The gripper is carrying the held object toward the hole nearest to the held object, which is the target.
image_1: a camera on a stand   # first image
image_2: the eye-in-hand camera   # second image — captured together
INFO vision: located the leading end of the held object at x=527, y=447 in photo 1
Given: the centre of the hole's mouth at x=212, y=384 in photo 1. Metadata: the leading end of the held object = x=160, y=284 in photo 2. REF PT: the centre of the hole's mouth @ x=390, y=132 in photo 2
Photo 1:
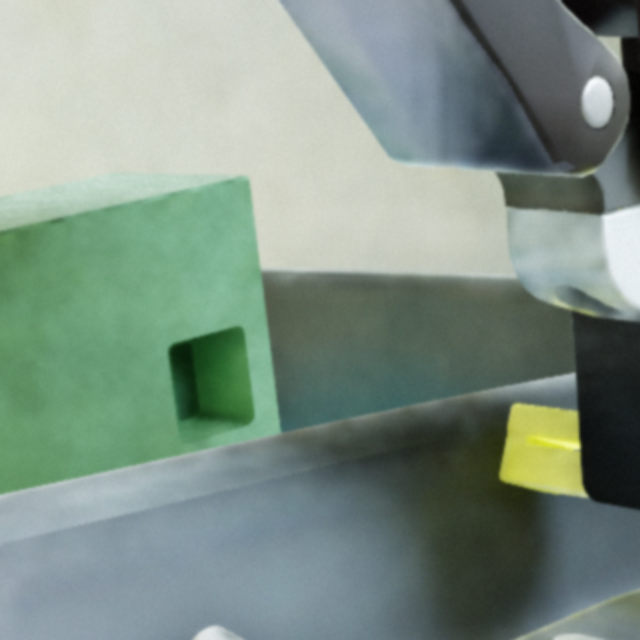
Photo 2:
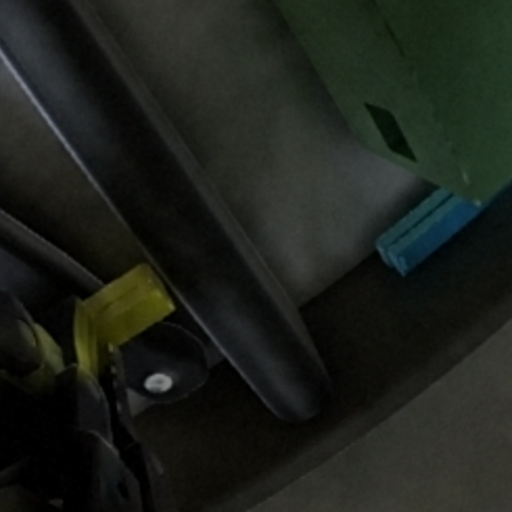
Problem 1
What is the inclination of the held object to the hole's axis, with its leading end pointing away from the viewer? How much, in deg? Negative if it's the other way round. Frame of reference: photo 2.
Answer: 0.0
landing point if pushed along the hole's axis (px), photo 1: x=211, y=406
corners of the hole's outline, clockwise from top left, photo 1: x=167, y=345, x=243, y=324, x=255, y=422, x=180, y=446
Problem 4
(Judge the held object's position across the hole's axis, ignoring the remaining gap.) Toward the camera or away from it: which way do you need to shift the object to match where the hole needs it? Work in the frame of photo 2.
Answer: Toward
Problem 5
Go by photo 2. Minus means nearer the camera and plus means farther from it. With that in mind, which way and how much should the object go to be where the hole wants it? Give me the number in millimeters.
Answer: -2.6 mm
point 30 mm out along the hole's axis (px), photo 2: x=285, y=208
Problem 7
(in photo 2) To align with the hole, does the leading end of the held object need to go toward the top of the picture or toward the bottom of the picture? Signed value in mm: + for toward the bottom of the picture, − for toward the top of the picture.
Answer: 1.9
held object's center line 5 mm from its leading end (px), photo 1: x=556, y=451
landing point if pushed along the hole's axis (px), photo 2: x=383, y=127
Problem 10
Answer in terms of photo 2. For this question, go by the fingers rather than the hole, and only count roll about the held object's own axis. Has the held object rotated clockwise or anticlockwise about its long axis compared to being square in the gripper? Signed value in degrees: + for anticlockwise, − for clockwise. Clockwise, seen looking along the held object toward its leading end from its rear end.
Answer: -23.2
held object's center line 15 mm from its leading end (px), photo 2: x=106, y=319
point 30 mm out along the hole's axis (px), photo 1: x=352, y=401
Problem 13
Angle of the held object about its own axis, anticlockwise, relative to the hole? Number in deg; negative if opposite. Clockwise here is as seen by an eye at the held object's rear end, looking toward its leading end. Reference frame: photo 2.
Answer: -24.3
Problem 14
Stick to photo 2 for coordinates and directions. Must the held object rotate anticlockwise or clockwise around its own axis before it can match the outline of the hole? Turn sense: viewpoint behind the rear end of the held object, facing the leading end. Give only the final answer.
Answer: anticlockwise
